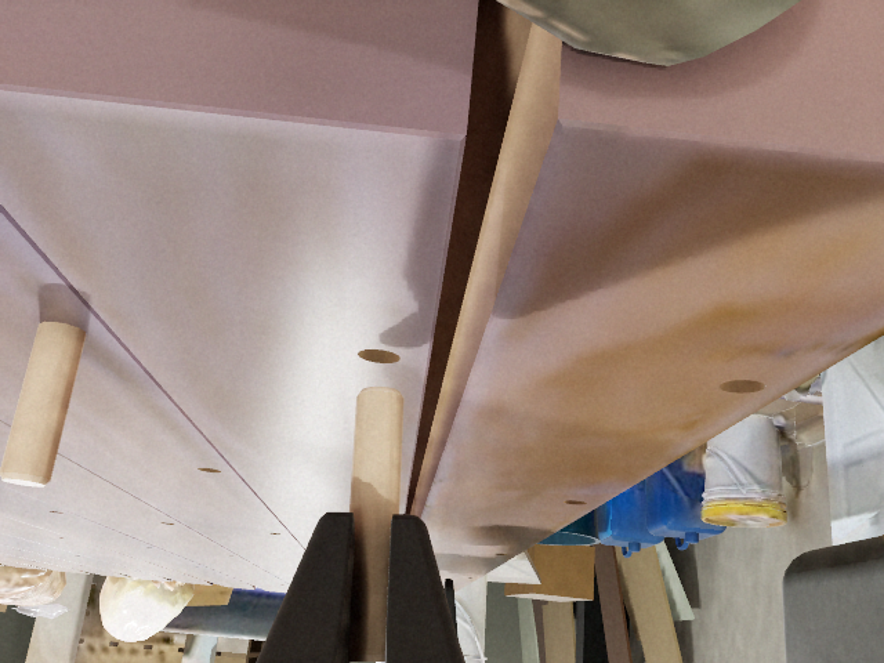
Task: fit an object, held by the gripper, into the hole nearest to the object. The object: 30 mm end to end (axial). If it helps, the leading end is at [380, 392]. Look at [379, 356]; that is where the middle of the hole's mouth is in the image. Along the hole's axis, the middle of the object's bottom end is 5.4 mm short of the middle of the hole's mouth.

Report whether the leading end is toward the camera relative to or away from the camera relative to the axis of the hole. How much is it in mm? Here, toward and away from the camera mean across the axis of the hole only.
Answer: 2.9 mm toward

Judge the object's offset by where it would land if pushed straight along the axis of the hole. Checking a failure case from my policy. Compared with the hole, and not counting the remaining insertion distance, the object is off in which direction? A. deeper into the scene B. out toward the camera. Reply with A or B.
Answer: B

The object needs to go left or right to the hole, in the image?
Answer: Left

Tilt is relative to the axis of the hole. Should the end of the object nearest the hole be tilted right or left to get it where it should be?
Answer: right

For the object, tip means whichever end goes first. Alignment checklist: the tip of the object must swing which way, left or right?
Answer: right
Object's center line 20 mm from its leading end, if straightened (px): [360, 564]
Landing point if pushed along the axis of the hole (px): [385, 349]
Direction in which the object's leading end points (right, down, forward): [0.02, -0.93, 0.36]
